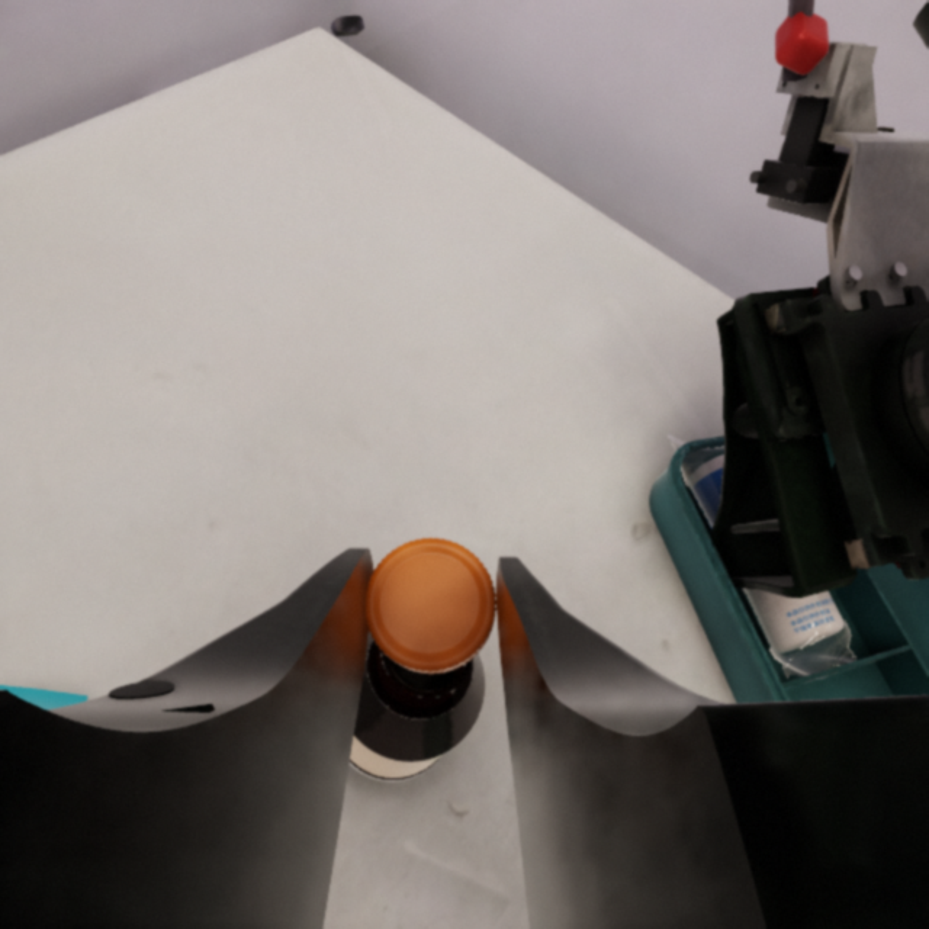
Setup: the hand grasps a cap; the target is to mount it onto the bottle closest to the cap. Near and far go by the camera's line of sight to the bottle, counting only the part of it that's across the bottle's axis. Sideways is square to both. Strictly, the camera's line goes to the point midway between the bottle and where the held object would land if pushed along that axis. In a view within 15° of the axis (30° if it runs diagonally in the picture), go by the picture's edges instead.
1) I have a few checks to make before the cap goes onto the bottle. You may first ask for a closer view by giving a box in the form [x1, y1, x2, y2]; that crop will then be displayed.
[320, 490, 540, 710]
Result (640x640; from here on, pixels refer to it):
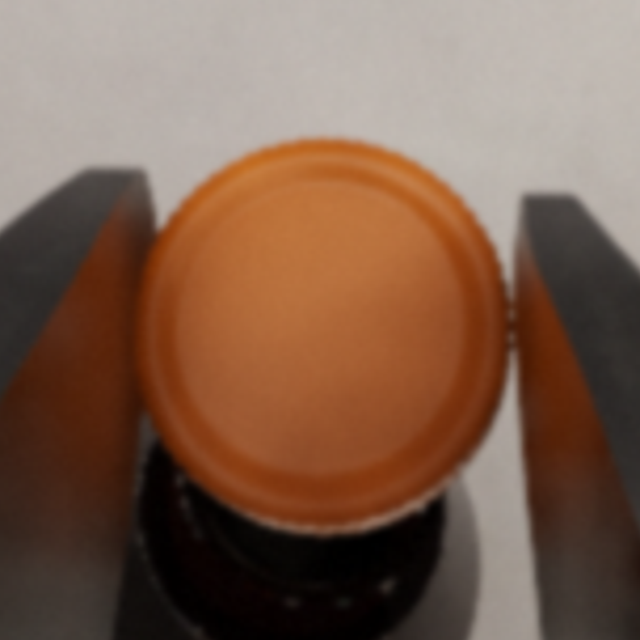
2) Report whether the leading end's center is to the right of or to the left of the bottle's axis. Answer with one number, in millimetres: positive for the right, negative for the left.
-3.3
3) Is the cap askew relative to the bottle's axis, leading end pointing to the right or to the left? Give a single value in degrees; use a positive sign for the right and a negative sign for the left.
4
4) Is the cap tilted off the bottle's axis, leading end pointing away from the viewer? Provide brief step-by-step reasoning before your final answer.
Leading end at (329,345)
10 mm back along its center line: (324,334)
If it were straight, that would be at (348,304)
The difference has a component of 35.7 px toward the viewer
At about 12.49 px/mm, that's 35.7 / 12.49 = 2.9 mm
Its upper end leans asin(2.9 / 10) = 17° that way, so its leading end points away from the viewer
Answer: yes
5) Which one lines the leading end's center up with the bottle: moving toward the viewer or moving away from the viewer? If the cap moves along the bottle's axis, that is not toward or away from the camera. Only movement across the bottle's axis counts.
toward
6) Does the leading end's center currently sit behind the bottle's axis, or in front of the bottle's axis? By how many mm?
behind, 3.1 mm
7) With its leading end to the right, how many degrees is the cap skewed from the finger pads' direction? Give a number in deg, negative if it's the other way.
0
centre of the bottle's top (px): (316,460)
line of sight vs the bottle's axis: 17°
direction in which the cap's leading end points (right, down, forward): [-0.01, 0.30, 0.96]
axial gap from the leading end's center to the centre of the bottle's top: 18.6 mm
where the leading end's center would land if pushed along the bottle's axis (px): (298,412)
